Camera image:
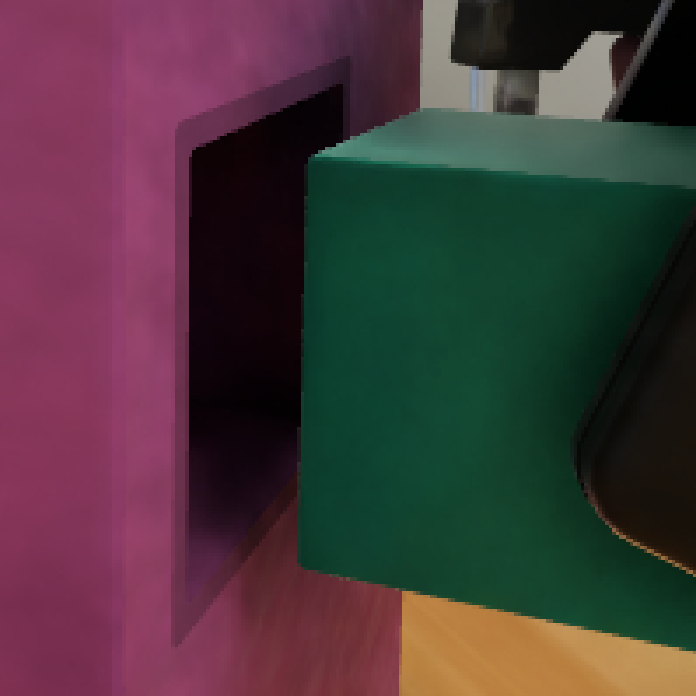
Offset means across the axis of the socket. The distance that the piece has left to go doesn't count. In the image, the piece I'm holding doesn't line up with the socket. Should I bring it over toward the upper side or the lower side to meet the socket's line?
lower
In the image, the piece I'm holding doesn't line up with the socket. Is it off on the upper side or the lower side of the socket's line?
upper
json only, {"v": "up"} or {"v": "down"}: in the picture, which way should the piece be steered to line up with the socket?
{"v": "down"}
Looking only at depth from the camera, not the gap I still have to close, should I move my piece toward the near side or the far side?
Toward the near side.
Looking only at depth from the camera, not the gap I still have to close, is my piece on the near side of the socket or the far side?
It's on the far side.
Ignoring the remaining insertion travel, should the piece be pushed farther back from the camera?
No.
